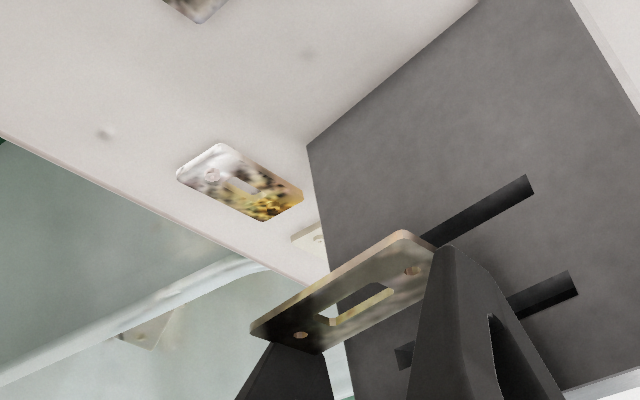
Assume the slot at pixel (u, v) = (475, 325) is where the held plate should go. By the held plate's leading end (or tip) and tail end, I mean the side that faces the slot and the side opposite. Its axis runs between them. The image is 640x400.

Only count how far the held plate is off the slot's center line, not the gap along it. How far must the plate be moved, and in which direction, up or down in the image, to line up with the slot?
1.7 mm up
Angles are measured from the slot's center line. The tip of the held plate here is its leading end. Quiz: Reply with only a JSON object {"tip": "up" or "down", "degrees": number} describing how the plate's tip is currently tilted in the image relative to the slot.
{"tip": "down", "degrees": 9}
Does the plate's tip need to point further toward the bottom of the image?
No
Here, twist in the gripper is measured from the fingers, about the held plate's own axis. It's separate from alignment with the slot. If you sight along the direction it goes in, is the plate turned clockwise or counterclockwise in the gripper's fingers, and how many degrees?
Counterclockwise, 2 degrees
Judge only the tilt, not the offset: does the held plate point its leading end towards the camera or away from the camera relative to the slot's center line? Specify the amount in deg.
Towards, 4°
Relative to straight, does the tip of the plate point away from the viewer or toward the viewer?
toward
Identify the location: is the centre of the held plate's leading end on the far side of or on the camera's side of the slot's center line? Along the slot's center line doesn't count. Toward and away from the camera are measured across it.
Far side
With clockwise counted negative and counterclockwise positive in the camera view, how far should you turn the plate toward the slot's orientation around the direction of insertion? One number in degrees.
-2°
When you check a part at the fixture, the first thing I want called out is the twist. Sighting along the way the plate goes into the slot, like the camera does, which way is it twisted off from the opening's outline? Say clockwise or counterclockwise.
counterclockwise
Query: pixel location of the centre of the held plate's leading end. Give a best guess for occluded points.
(384, 315)
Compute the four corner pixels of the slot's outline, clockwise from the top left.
(394, 349), (567, 269), (578, 294), (399, 371)
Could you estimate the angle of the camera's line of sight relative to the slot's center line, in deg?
33°
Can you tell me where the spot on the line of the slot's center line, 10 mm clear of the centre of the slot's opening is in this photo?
(450, 320)
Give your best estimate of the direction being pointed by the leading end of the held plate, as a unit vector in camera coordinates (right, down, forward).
[0.73, 0.40, 0.56]
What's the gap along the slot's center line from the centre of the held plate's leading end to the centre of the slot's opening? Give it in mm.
21.4 mm
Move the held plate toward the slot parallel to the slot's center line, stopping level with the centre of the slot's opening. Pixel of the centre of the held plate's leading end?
(441, 326)
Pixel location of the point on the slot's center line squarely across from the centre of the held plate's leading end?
(419, 313)
